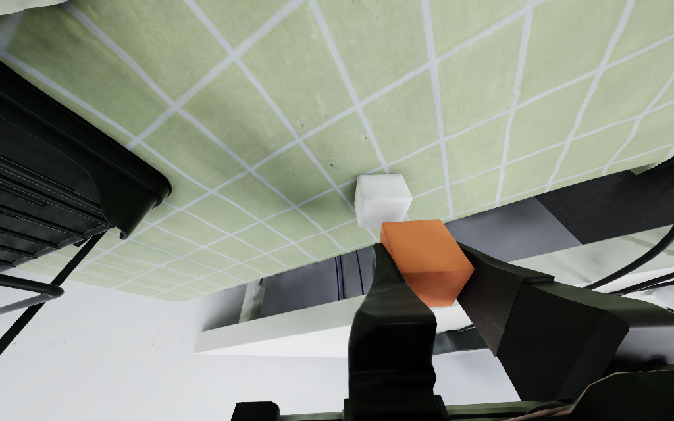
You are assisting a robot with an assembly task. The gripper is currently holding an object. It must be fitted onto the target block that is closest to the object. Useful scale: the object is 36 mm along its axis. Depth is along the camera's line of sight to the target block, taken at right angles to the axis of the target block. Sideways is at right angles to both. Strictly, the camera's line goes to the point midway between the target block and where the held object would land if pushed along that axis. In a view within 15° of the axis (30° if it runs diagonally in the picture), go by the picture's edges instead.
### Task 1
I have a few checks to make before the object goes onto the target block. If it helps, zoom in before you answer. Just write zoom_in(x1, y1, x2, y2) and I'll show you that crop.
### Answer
zoom_in(340, 170, 480, 310)
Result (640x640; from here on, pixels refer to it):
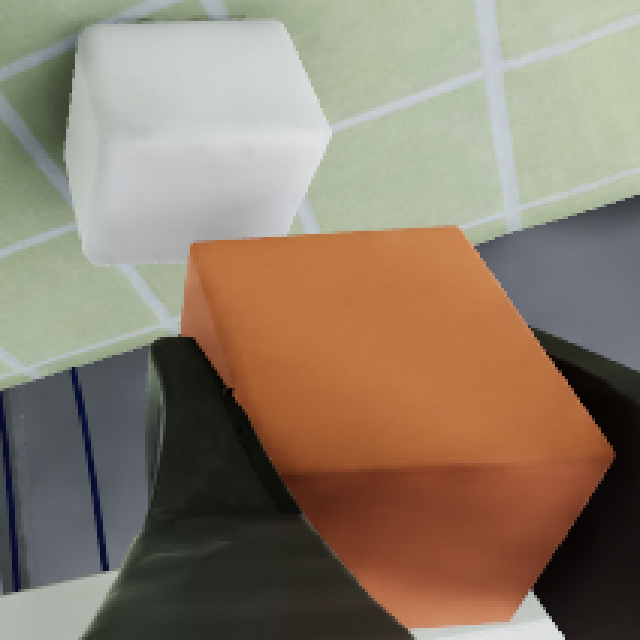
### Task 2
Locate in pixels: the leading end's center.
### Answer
[302, 323]
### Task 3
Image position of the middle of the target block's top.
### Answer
[201, 210]
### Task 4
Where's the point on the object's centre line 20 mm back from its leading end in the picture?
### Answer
[352, 440]
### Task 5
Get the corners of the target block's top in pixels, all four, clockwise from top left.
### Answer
[110, 147], [336, 137], [277, 263], [87, 273]
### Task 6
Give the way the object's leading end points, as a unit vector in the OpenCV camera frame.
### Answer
[-0.03, -0.62, 0.79]
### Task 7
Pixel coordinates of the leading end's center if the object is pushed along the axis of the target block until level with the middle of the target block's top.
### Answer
[263, 212]
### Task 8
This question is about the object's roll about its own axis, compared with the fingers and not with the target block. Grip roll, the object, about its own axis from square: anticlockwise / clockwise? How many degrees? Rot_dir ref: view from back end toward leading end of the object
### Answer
2° anticlockwise
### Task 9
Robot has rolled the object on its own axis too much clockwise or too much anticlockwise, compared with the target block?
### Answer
anticlockwise
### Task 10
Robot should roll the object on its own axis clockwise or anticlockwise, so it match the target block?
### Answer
clockwise
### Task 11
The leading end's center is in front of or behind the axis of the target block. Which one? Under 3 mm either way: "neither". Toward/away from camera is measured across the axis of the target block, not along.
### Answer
Behind
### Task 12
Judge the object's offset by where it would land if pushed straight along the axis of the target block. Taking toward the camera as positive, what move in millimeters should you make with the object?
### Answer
5.0 mm
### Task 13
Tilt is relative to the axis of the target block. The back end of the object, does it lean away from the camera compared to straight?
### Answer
No
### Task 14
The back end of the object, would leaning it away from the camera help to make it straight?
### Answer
Yes
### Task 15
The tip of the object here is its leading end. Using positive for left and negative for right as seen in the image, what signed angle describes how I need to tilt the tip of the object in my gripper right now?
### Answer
-2°
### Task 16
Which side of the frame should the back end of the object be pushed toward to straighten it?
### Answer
Left
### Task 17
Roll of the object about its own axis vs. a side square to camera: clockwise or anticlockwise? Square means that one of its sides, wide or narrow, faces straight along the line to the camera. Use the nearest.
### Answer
Clockwise
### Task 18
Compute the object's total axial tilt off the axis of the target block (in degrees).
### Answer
12
